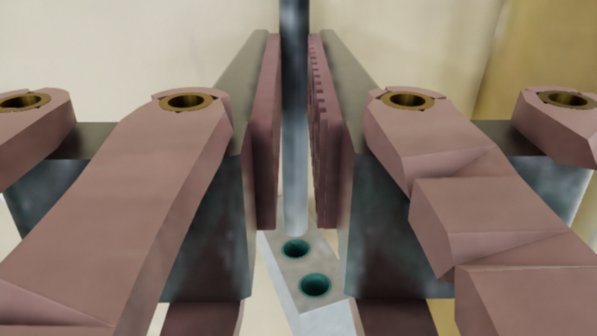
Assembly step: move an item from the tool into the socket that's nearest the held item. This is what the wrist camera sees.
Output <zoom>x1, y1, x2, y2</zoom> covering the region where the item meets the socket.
<zoom>200, 140, 390, 330</zoom>
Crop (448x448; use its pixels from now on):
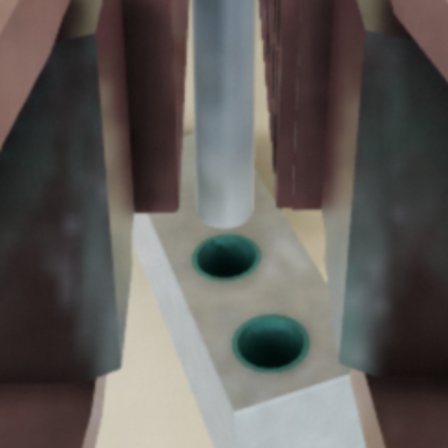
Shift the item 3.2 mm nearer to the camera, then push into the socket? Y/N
No. That move goes the wrong way. Swing the item's rear end 4° to the left and 4° nearer to the camera, pivoting on its leading end. Move the item 3.2 mm further from the camera. Then slide it straight in.
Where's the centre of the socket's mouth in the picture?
[226, 257]
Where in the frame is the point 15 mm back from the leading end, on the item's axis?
[224, 116]
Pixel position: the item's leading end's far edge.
[223, 199]
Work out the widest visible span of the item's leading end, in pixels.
58
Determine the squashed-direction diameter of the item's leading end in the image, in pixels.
33
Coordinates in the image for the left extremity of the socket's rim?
[196, 259]
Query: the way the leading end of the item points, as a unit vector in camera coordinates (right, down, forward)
[0.00, 0.90, 0.43]
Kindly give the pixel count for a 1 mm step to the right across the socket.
7.0
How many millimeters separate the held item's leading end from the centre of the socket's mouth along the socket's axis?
10.1 mm
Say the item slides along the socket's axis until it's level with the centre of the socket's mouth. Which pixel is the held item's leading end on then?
[230, 272]
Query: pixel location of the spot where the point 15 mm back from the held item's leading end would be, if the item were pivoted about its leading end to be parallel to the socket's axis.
[216, 122]
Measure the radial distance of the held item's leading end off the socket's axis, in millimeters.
3.2
